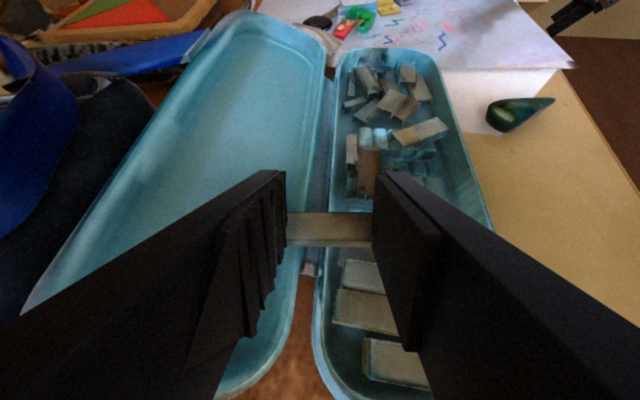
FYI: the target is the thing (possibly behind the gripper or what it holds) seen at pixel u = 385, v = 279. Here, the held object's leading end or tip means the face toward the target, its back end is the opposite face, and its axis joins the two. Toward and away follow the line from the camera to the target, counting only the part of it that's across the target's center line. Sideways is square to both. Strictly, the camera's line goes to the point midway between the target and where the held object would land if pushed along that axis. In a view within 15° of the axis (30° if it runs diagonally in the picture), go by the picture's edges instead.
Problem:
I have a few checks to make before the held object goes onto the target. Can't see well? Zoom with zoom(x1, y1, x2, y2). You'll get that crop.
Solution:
zoom(200, 110, 490, 400)
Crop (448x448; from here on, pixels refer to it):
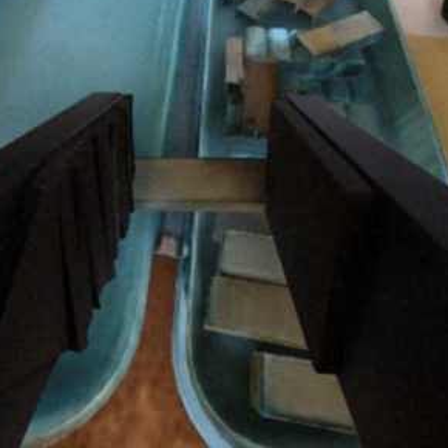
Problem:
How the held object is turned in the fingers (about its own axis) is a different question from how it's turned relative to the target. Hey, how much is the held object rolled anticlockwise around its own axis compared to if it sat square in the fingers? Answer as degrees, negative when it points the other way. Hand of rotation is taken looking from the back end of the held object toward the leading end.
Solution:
+1.0
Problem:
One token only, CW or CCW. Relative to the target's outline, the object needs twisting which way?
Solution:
CW
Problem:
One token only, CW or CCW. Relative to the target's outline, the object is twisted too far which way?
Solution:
CCW
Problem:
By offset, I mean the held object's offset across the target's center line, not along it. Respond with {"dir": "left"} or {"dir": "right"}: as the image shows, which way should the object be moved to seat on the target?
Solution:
{"dir": "right"}
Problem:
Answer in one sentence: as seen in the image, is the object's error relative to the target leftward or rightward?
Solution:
Its error is leftward.
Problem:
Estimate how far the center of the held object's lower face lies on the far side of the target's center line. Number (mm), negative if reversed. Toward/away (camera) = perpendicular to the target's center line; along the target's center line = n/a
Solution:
+6.8
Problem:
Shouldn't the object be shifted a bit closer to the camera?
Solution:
Yes
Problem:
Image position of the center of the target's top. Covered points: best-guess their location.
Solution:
[286, 261]
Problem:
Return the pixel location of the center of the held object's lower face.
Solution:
[199, 189]
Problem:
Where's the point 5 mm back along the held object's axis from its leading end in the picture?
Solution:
[199, 181]
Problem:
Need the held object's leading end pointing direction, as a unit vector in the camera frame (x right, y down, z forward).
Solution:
[0.03, 0.51, 0.86]
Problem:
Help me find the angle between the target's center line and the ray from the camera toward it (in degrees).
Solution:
17.7°
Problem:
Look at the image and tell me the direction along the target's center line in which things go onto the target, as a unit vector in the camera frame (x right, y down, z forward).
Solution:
[0.03, 0.51, 0.86]
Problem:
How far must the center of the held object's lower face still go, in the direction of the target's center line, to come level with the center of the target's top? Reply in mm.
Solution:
7.3 mm
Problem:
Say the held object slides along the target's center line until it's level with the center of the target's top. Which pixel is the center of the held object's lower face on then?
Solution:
[199, 199]
